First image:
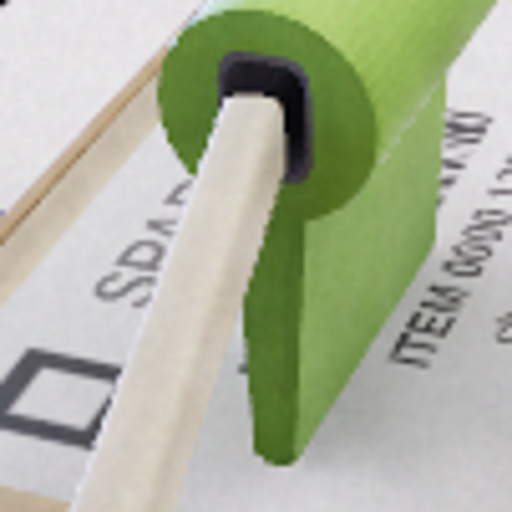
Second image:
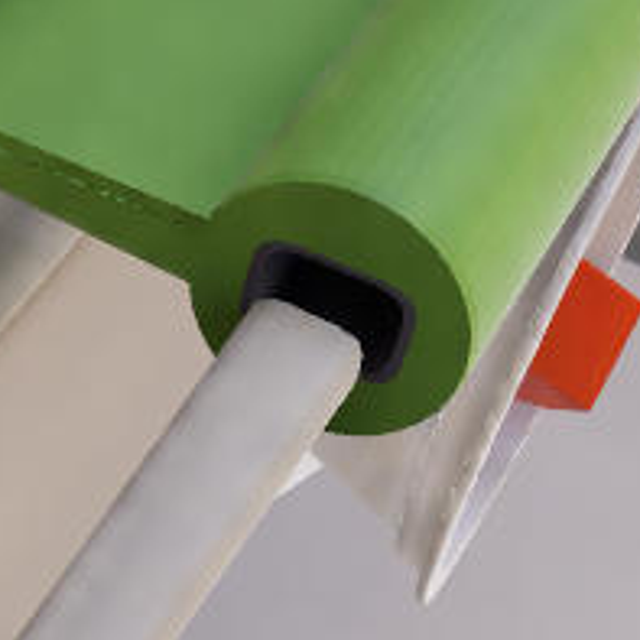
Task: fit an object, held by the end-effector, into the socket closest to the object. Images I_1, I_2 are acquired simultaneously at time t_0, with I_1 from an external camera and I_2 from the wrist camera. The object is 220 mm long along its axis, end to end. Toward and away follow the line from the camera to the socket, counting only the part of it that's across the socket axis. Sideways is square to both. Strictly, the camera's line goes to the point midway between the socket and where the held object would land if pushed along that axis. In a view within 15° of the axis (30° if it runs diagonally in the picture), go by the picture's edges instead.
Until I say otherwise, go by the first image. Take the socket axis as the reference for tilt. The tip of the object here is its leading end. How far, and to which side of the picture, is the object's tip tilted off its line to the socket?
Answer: 11° to the left
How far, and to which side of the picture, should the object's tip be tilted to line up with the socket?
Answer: 11° to the right
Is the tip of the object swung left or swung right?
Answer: It's swung left.
